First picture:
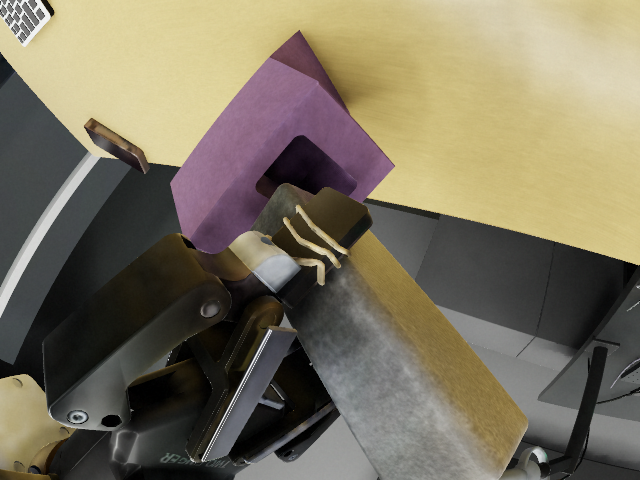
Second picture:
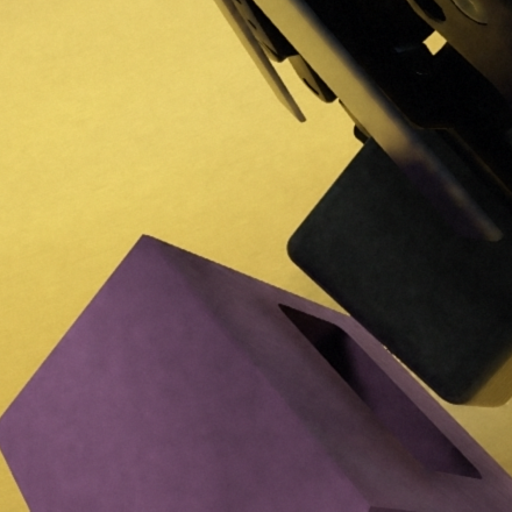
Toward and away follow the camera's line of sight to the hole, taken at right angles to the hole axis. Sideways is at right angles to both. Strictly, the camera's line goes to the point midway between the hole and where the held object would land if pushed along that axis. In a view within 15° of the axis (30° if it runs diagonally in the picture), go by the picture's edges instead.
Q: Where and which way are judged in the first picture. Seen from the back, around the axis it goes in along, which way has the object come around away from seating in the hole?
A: Counterclockwise

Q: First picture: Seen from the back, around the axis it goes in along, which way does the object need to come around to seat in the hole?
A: Clockwise

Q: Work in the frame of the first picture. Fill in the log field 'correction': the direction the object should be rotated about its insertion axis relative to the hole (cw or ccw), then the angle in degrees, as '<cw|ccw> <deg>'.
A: cw 7.8

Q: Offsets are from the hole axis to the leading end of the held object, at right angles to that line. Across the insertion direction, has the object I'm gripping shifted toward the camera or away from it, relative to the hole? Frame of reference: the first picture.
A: It has shifted away from the camera.

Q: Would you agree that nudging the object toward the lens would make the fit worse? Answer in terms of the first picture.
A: No

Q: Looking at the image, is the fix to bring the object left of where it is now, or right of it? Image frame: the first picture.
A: The fix is to bring it right.
